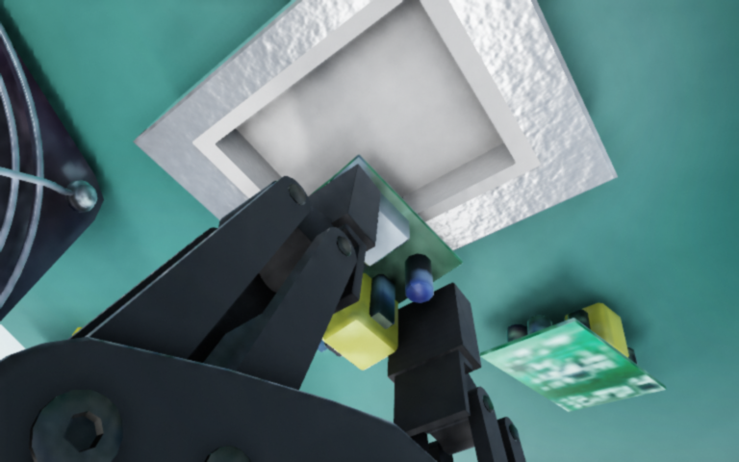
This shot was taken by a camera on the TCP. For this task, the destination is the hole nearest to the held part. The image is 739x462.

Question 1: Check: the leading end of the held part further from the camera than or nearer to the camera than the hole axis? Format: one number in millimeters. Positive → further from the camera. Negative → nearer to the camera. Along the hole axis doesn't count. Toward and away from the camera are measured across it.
28.4

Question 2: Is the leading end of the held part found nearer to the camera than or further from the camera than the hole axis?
Further

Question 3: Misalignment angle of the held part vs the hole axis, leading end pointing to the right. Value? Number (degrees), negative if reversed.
-0.6

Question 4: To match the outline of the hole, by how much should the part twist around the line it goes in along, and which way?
Clockwise, 6.8°.

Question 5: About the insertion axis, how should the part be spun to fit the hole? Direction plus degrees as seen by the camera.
CW 6.8°

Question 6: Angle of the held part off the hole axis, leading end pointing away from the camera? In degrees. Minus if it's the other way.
6.3

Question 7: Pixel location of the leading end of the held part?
(337, 265)

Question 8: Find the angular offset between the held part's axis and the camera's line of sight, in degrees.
37.7

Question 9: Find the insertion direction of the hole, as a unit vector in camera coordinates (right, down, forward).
[0.09, -0.62, 0.78]

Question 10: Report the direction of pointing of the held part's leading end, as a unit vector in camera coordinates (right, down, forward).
[0.06, -0.54, 0.84]

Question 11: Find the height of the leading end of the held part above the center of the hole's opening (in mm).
6.0

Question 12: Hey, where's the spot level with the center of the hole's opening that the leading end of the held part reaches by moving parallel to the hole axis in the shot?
(341, 249)

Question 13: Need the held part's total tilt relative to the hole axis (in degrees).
6.4
